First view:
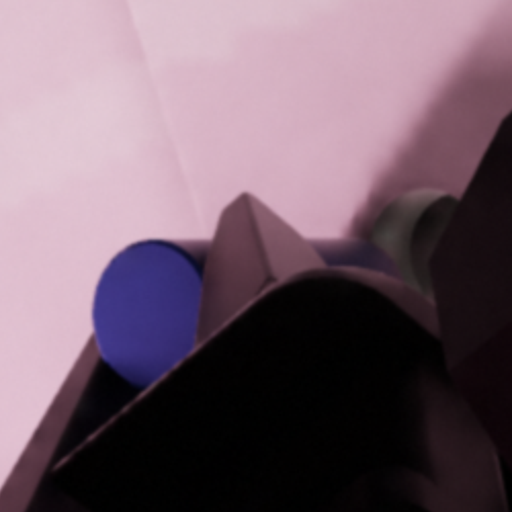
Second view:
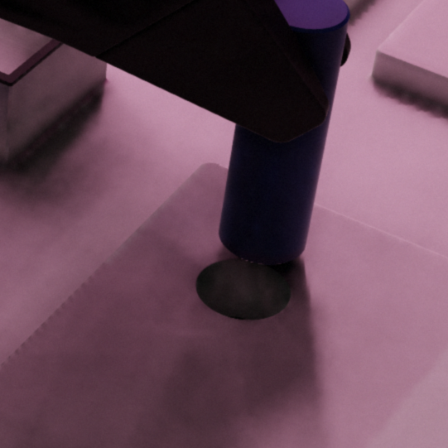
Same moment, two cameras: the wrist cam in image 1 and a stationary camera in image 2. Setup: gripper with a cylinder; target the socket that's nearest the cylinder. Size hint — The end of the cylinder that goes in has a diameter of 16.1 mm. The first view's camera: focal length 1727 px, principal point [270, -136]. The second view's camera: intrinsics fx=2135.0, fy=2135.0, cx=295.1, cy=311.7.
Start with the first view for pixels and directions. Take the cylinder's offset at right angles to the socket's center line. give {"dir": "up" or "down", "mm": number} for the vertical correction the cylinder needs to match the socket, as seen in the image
{"dir": "up", "mm": 5.2}
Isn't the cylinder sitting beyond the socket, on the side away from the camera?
Yes
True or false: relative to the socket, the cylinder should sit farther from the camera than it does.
False
